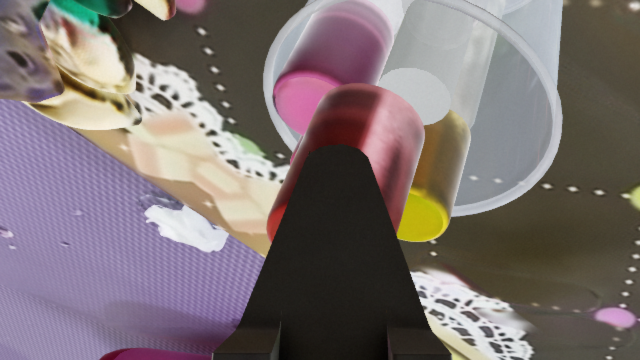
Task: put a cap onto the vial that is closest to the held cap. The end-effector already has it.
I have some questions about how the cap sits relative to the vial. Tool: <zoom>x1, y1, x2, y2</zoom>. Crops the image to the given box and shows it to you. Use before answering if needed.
<zoom>240, 0, 490, 250</zoom>
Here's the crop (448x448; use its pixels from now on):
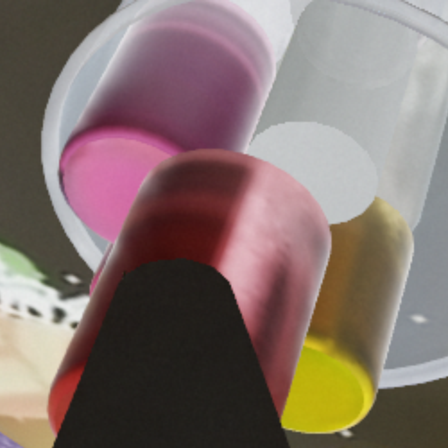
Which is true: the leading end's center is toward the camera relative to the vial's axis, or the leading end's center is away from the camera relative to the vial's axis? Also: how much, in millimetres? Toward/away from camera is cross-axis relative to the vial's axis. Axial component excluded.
Toward, 3.8 mm
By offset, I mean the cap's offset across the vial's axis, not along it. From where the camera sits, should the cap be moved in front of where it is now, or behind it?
behind
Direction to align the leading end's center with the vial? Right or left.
Right
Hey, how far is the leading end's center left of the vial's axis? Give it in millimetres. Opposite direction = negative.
+4.8
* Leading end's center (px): [232, 226]
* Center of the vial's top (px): [310, 174]
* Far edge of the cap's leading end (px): [211, 288]
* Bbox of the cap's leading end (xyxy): [137, 148, 331, 296]
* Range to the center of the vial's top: 11.8 cm
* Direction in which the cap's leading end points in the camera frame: [0.30, -0.73, 0.62]
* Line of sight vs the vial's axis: 43 degrees
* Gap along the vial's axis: 13.1 mm
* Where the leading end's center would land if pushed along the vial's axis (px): [270, 128]
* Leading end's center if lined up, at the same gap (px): [276, 274]
